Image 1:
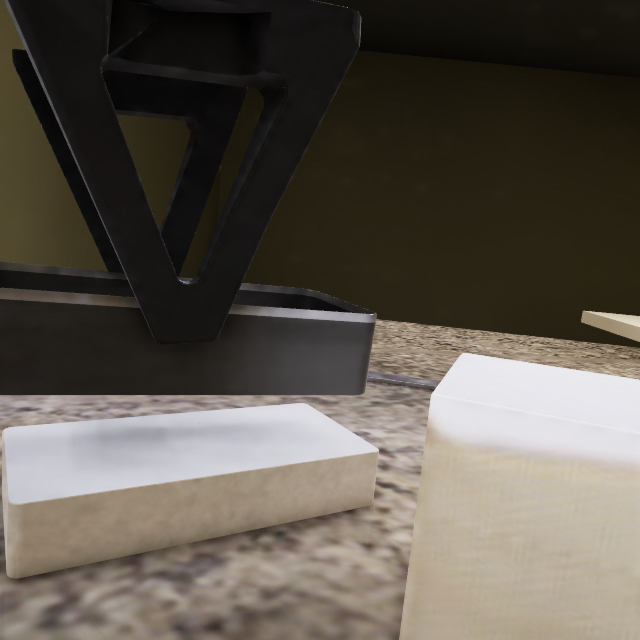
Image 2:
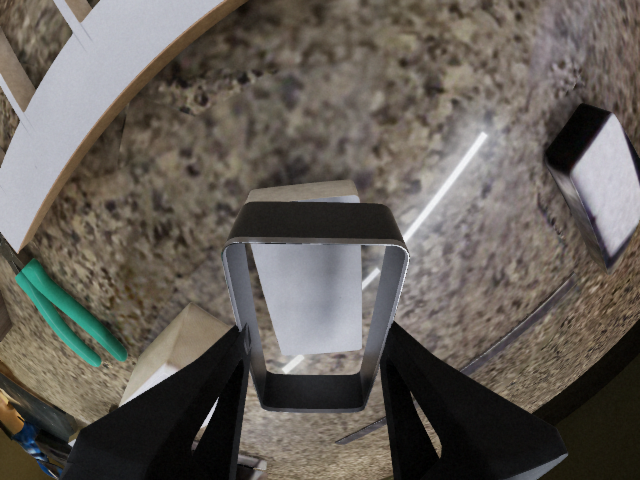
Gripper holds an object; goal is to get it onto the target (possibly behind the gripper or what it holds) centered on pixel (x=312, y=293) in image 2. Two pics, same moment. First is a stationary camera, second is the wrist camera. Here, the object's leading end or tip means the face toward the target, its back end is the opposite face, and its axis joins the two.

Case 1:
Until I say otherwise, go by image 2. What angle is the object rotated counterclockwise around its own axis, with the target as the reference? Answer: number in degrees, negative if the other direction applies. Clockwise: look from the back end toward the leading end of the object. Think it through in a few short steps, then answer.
Across its leading end, its midline runs from (253, 311) to (374, 312)
Matched to the target, that would run from (254, 315) to (375, 308)
So it's rolled about 7° clockwise
=> -7
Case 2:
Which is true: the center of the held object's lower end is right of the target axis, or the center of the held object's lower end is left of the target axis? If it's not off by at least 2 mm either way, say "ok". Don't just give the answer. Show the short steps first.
Leading end at (314, 313), target at (312, 293)
Gap along the axis ≈ 22.4 mm
Pushed straight on, it lands at (313, 279)
Its miss has a component of 1.2 px right
Scale that way ≈ 2.04 px/mm
Offset = 1.2 / 2.04 = 0.6 mm
=> ok
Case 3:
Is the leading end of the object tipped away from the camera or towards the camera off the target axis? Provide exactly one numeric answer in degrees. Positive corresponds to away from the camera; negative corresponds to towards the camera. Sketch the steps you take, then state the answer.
Leading end at (314, 313)
20 mm back along its center line: (313, 351)
If it were straight, that would be at (314, 350)
The difference has a component of 1.0 px away from the camera
At about 1.57 px/mm, that's 1.0 / 1.57 = 0.6 mm
Its back end leans asin(0.6 / 20) = 2° that way, so its leading end points towards the camera
=> -2
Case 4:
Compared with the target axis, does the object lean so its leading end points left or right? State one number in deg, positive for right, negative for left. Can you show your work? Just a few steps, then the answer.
Leading end at (314, 313)
20 mm back along its center line: (313, 351)
If it were straight, that would be at (314, 350)
The difference has a component of 0.9 px left
At about 2.66 px/mm, that's 0.9 / 2.66 = 0.3 mm
Its back end leans asin(0.3 / 20) = 1° that way, so its leading end points right
=> +1
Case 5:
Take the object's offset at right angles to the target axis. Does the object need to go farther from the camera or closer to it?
Farther from the camera, by 8.7 mm.
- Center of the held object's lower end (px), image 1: (173, 367)
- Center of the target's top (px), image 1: (198, 439)
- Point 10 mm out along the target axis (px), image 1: (200, 407)
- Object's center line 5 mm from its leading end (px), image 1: (174, 350)
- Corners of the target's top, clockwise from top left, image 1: (1, 426), (306, 402), (384, 451), (5, 506)
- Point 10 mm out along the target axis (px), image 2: (312, 307)
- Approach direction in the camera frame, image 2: [-0.02, -0.53, 0.85]
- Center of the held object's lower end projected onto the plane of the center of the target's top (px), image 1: (168, 440)
